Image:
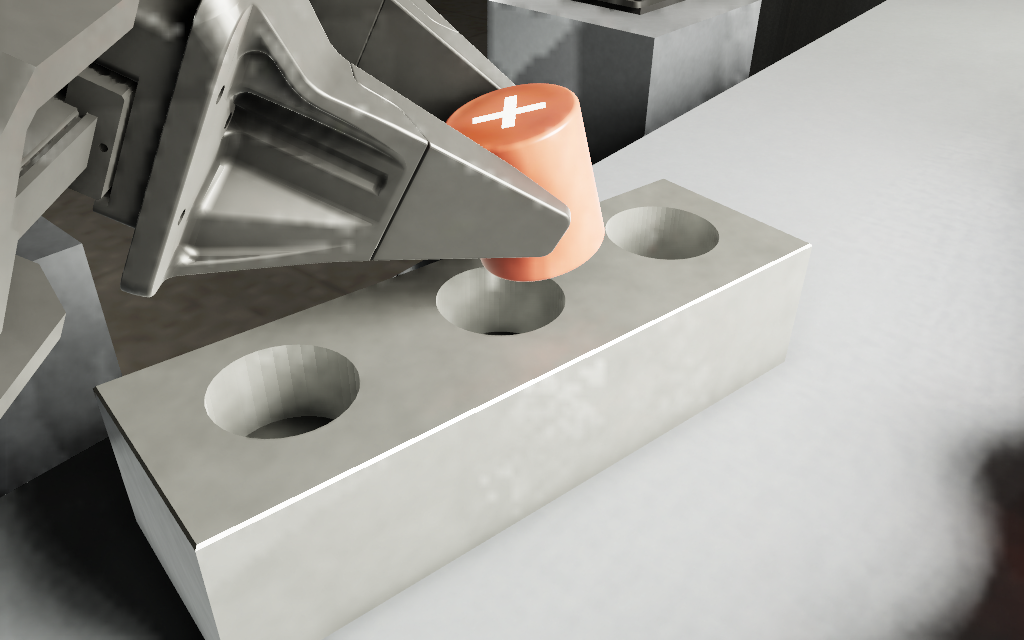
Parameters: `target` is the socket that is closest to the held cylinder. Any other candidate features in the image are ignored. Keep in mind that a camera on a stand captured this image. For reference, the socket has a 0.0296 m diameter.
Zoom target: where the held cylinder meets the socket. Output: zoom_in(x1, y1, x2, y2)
zoom_in(300, 50, 700, 450)
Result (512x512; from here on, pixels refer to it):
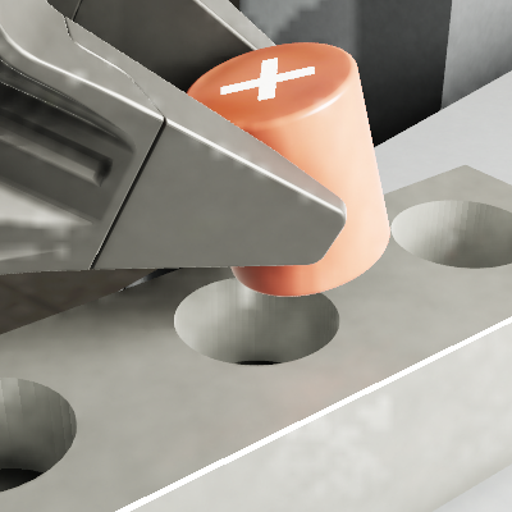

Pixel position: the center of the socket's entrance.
(256, 317)

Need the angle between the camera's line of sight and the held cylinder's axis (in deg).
57

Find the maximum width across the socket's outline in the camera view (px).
165

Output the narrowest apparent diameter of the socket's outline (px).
89

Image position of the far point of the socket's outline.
(259, 276)

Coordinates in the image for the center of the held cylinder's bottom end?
(310, 249)

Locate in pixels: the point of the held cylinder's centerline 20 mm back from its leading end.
(286, 150)

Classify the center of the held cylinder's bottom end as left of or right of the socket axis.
Right

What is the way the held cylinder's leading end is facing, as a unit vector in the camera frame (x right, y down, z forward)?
[0.22, 0.76, 0.61]

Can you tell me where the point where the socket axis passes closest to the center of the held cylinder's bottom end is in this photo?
(257, 262)

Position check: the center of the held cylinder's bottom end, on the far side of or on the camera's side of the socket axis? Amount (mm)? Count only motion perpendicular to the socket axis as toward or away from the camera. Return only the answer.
5 mm to the far side

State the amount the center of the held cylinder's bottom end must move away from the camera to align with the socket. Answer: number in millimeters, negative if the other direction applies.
-5

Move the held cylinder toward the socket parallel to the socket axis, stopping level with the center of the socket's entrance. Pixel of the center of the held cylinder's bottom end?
(308, 304)

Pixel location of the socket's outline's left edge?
(173, 315)

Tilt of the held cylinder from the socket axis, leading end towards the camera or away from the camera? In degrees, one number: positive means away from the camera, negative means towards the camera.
5

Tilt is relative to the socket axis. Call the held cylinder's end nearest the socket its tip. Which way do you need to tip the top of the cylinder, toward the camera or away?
away

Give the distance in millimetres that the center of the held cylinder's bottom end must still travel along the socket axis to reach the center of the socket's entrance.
11 mm

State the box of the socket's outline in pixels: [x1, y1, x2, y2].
[174, 276, 339, 365]

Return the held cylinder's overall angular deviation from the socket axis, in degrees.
14
